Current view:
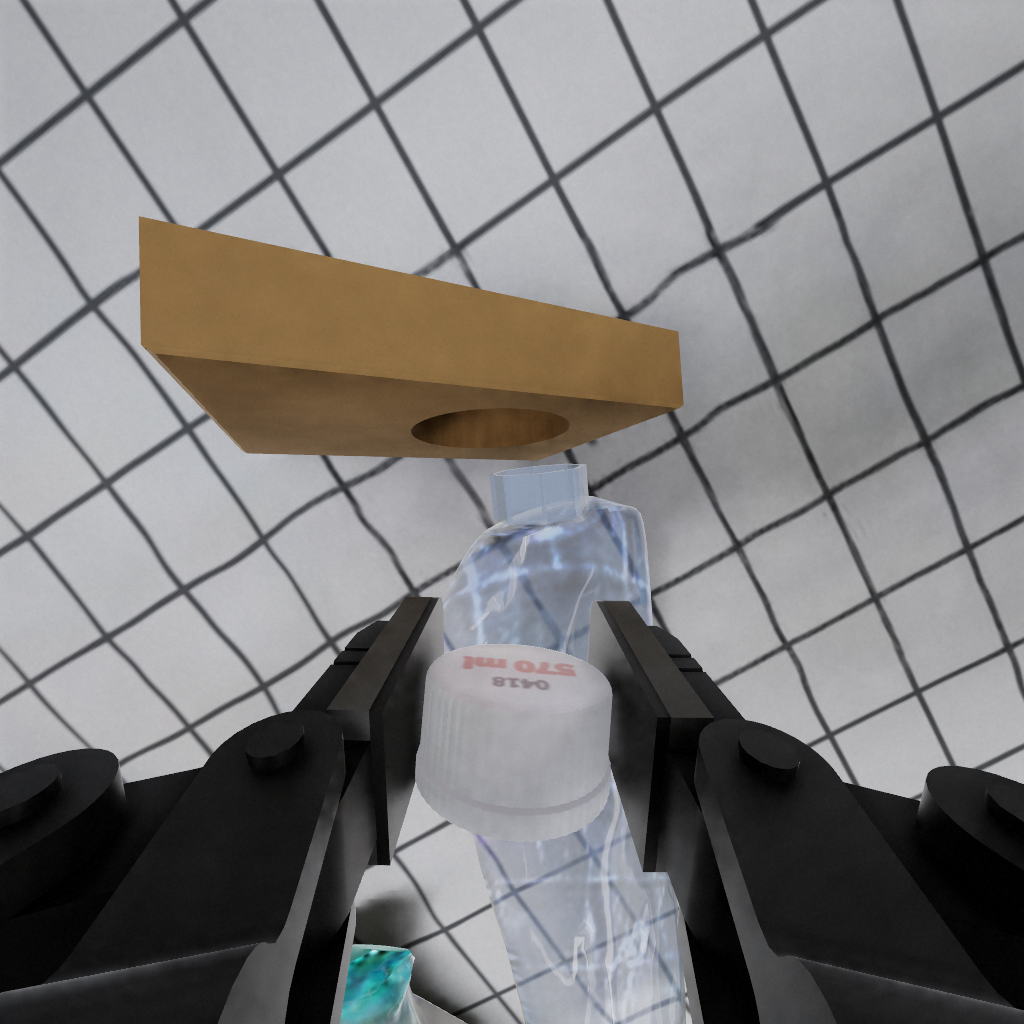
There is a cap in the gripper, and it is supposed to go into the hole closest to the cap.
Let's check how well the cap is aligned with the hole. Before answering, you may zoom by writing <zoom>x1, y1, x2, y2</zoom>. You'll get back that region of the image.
<zoom>270, 280, 870, 880</zoom>
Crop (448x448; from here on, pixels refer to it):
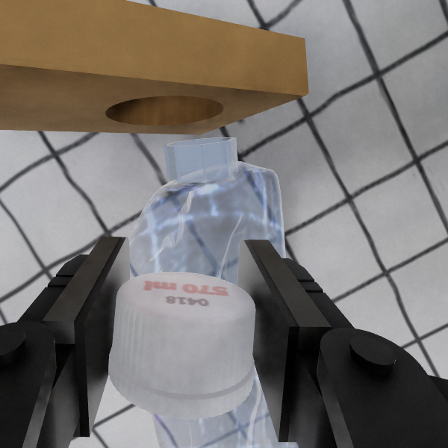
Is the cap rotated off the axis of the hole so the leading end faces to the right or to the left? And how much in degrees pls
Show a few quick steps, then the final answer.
Leading end at [186, 290]
10 mm back along its center line: [182, 335]
If it were straight, that would be at [188, 335]
The difference has a component of 6.0 px to the left
At about 4.42 px/mm, that's 6.0 / 4.42 = 1.4 mm
Its rear end leans asin(1.4 / 10) = 8° that way, so its leading end points to the right
So: 8° right
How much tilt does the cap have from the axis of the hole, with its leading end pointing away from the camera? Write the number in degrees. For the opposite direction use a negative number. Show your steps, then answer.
If it were straight, the cap would be seen about 109° from end-on
It's seen about 109° from end-on
Its rear end leans 109 - 109 = 0°
So: 0
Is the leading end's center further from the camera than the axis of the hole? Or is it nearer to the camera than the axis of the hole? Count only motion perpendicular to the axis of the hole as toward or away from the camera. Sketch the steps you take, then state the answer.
Leading end at [186, 290], hole at [165, 113]
Gap along the axis ≈ 43.9 mm
Pushed straight in, it lands at [175, 100]
Its miss has a component of 12.7 px nearer to the camera
Scale that way ≈ 1.03 px/mm
Offset = 12.7 / 1.03 = 12.3 mm
So: Nearer
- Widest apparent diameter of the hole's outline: 118 px
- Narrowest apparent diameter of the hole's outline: 29 px
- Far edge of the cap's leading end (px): [184, 270]
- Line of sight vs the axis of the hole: 76°
